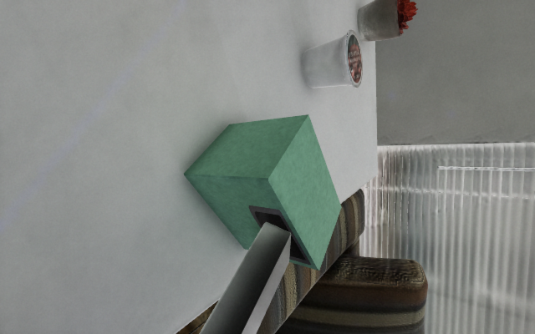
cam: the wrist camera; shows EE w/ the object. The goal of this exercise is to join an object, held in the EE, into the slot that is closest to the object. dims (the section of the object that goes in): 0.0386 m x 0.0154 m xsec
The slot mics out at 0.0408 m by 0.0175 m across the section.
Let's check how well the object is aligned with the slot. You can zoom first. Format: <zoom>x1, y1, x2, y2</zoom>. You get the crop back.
<zoom>170, 124, 380, 334</zoom>
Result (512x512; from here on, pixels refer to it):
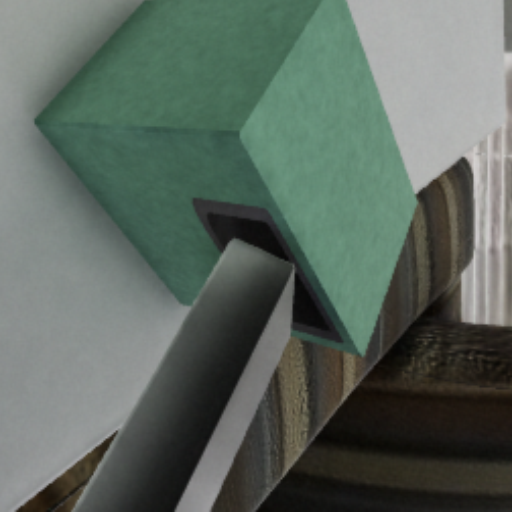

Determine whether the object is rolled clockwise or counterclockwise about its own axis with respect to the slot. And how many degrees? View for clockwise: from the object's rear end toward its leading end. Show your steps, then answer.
Across its leading end, its midline runs from [231, 272] to [294, 302]
Matched to the slot, that would run from [235, 279] to [291, 295]
So it's rolled about 24° clockwise
Answer: clockwise, 24°

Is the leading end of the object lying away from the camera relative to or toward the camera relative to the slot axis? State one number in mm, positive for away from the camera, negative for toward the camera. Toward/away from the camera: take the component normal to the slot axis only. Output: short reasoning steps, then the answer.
Leading end at [262, 287], slot at [268, 274]
Gap along the axis ≈ 3.2 mm
Pushed straight in, it lands at [268, 274]
Its miss has a component of 0.3 px away from the camera
Scale that way ≈ 1.84 px/mm
Offset = 0.3 / 1.84 = 0.2 mm
Answer: 0.2

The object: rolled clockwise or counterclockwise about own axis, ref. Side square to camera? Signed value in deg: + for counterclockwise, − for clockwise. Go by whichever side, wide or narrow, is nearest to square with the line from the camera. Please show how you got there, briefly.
Across its leading end, its midline runs from [231, 272] to [294, 302]
Square to the camera, that would run from [232, 269] to [293, 305]
So it's rolled about 11° counterclockwise
Answer: 11

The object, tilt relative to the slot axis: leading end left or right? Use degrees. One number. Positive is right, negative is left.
1

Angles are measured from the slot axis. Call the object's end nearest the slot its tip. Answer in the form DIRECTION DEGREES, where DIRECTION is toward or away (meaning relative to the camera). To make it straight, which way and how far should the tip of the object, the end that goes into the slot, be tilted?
away 2
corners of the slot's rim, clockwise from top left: [198, 210], [267, 222], [331, 332], [268, 315]
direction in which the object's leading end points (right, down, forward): [0.47, -0.69, 0.55]
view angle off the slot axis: 67°
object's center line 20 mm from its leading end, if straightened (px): [219, 373]
